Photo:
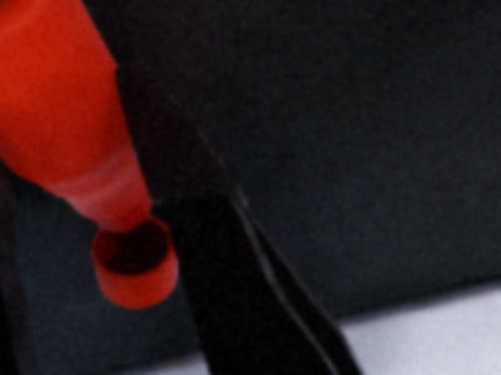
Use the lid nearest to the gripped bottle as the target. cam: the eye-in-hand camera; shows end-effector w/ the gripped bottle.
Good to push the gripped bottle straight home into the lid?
Not yet. Tilt the gripped bottle's rear end 13.9° to the right and 9.3° further from the camera, pivoting on its leading end. Move the gripped bottle 1.5 mm nearer to the camera. Then slide it straight in.
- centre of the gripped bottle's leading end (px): (122, 203)
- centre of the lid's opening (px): (132, 244)
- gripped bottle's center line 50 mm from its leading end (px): (29, 63)
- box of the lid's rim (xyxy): [97, 218, 167, 274]
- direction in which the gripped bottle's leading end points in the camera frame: [0.37, 0.61, 0.70]
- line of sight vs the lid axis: 40.4°
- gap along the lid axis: 13.3 mm
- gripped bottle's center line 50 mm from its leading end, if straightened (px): (88, 20)
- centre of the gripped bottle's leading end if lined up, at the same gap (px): (125, 207)
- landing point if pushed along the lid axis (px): (129, 240)
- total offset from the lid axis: 1.6 mm
